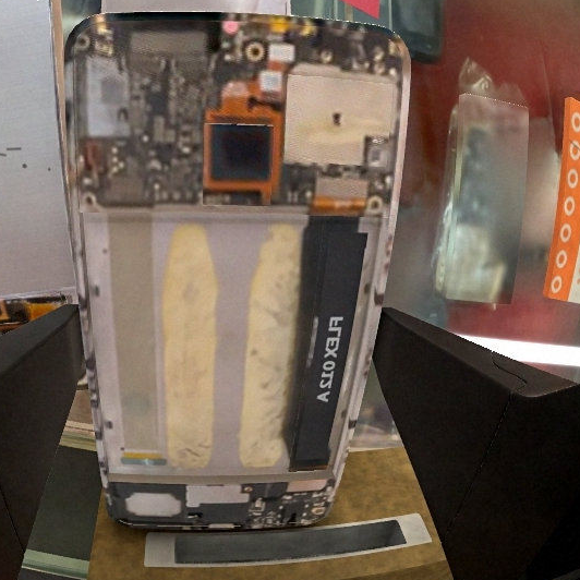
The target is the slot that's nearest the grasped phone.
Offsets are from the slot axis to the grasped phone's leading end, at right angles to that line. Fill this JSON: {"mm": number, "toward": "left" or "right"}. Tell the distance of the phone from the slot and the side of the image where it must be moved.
{"mm": 24.1, "toward": "right"}
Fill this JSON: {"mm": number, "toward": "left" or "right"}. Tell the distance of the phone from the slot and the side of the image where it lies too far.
{"mm": 24.1, "toward": "left"}
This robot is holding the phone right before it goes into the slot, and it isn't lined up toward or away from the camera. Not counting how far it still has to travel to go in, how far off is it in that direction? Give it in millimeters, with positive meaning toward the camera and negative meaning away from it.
-3.5 mm
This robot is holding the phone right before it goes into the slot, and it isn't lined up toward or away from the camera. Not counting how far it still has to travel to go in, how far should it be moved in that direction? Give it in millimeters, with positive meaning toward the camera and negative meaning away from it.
+3.5 mm
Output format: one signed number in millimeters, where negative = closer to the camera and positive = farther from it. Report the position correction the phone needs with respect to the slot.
-3.5
